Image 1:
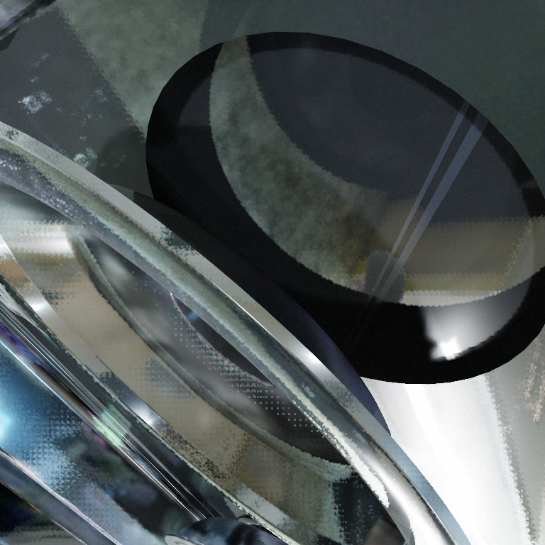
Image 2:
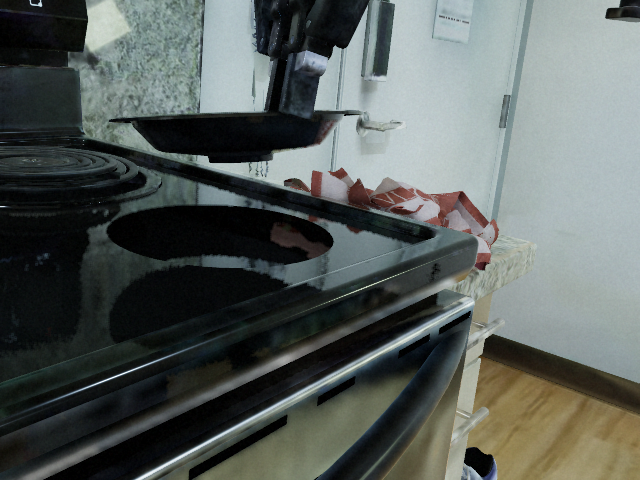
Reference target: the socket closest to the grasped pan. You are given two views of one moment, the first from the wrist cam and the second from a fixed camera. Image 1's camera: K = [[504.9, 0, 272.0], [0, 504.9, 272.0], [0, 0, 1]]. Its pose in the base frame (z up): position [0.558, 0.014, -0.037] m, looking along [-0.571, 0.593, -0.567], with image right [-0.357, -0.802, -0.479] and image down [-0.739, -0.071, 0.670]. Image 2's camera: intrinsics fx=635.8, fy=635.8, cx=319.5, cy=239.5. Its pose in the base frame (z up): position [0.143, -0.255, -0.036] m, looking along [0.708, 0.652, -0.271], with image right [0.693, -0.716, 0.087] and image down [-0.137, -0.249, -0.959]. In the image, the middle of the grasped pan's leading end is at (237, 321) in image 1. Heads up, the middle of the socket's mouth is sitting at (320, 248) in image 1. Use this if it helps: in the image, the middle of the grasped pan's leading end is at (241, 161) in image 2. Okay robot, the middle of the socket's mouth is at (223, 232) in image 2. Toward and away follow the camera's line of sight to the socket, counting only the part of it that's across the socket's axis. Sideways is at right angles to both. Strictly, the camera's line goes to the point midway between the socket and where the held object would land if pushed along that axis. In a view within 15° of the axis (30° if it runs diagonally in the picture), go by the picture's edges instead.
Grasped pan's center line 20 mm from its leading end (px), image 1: (198, 367)
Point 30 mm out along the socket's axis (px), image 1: (286, 299)
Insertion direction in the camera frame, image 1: [0.48, -0.67, 0.57]
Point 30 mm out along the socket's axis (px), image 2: (224, 194)
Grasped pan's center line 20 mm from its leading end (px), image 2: (239, 134)
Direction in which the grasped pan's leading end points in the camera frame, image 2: [0.03, 0.98, 0.18]
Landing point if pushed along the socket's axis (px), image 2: (237, 229)
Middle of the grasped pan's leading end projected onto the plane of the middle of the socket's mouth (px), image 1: (310, 220)
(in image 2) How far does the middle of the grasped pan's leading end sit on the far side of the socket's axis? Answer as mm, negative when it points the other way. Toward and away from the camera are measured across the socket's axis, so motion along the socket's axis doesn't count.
8.7
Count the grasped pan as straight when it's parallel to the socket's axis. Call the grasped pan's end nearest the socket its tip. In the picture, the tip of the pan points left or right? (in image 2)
right
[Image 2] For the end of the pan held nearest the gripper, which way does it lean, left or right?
left
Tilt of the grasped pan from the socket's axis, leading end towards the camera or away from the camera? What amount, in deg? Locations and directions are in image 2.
6 deg towards
